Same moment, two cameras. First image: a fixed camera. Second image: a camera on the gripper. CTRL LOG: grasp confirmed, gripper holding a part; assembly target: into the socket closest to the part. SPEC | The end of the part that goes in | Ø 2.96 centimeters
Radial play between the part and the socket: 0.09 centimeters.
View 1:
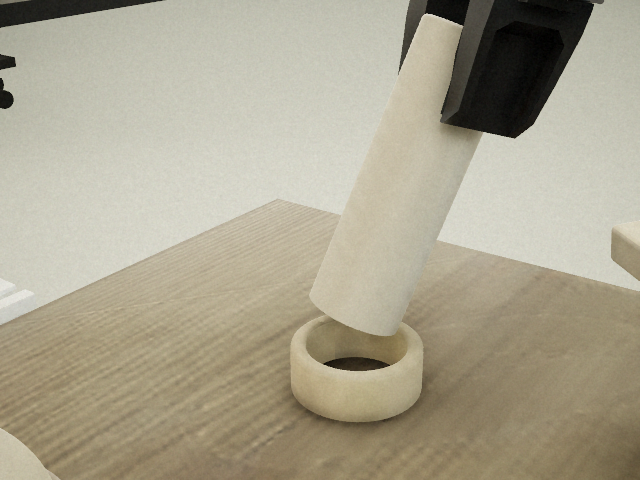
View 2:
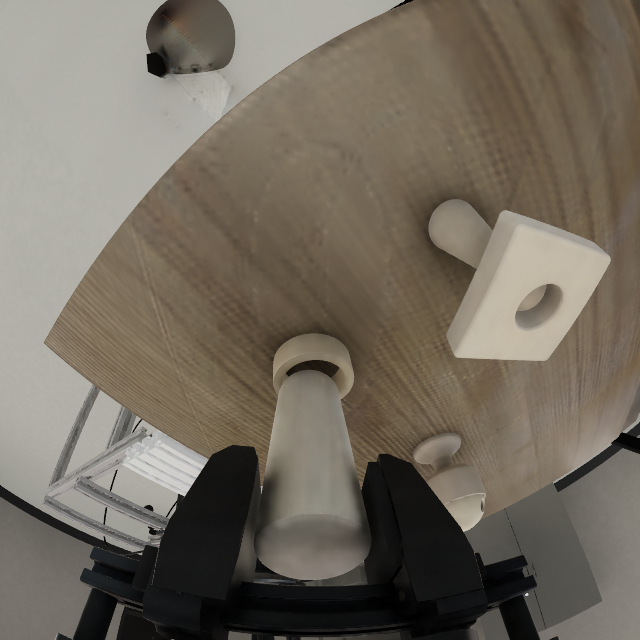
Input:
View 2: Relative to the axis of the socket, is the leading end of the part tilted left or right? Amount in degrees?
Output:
0°

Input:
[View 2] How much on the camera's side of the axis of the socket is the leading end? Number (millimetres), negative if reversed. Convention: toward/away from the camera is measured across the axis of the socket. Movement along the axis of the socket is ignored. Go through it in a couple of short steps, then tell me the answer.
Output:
View 2: leading end at (308, 397), socket at (314, 384)
View 1: leading end at (352, 312), socket at (356, 341)
Let g be the gap along the axis, d the offset away from view 2's camera, and s the offset to the right in view 2
s ≈ -3.2 mm
In view 2 it looks 6.4 mm out along the axis: 0.73 g + 0.68 d + 0.01 s = 6.4
In view 1 it looks 9.0 mm out along the axis: 0.86 g - 0.2 d - 0.47 s = 9.0
Solving: g = 8.7 mm, d = 0.1 mm
Answer: -0.1

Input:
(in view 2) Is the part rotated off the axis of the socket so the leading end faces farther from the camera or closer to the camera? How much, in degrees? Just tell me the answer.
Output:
Farther, 24°
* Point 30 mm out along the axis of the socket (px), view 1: (358, 254)
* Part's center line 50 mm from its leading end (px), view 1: (417, 165)
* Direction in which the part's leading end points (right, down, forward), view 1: [-0.38, 0.90, 0.23]
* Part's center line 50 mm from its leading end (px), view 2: (313, 458)
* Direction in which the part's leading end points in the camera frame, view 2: [-0.06, -0.20, 0.98]
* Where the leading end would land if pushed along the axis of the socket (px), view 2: (307, 384)
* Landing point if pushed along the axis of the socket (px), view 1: (352, 336)

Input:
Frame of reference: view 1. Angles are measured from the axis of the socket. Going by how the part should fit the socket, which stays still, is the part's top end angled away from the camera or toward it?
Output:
The top end is angled 10 degrees away from the camera.

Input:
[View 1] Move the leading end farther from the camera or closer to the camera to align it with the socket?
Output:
Closer

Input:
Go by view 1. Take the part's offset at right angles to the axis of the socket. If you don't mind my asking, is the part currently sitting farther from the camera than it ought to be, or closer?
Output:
farther
